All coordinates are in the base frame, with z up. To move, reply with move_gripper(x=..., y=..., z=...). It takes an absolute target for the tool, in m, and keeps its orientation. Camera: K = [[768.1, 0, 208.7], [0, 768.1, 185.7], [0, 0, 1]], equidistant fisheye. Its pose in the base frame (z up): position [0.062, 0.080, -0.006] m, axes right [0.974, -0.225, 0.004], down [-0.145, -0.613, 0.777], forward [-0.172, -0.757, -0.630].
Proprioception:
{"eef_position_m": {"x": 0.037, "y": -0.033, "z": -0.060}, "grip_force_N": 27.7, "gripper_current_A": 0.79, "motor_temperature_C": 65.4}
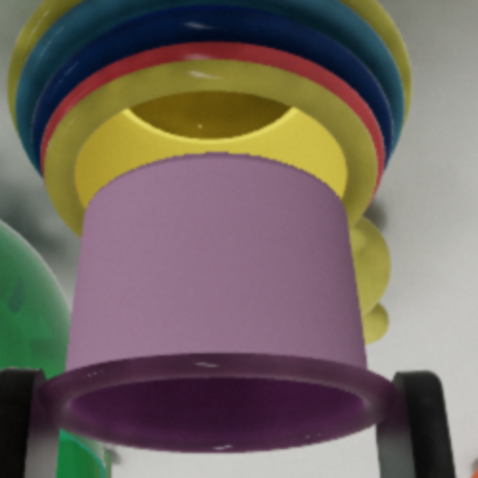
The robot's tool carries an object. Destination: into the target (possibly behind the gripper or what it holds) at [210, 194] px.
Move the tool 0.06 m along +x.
move_gripper(x=0.097, y=-0.033, z=-0.060)
